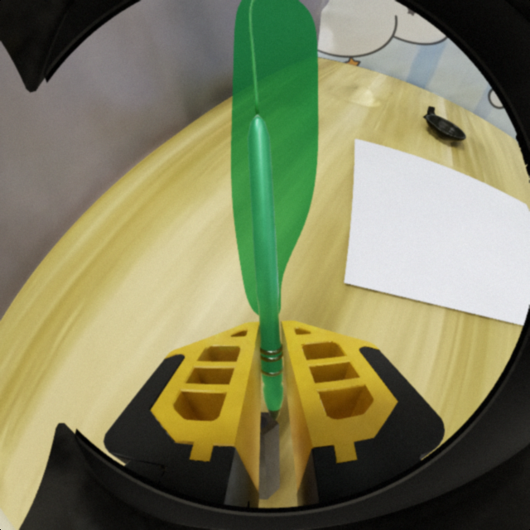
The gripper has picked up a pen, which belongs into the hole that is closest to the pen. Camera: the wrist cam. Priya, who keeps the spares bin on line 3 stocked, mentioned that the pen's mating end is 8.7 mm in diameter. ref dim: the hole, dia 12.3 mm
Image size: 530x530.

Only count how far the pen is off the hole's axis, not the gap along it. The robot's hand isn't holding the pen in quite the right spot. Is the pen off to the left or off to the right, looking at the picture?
It's off to the right.

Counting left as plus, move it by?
9.2 mm

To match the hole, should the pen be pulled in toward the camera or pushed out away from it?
Pushed out

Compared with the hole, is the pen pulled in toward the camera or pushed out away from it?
Pulled in

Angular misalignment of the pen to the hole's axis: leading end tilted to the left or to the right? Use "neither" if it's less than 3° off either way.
neither

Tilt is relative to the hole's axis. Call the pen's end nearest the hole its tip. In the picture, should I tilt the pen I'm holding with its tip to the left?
Yes

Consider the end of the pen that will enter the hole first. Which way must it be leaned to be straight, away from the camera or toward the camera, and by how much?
Toward the camera, 11°

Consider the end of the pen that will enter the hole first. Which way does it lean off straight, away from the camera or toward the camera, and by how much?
Away from the camera, 11°
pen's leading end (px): (274, 419)
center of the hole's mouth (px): (255, 422)
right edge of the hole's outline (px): (268, 421)
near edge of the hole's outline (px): (255, 429)
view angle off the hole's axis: 55°
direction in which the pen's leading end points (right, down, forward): [0.06, 0.98, 0.21]
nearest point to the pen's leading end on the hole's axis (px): (254, 417)
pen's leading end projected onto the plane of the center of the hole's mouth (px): (274, 424)
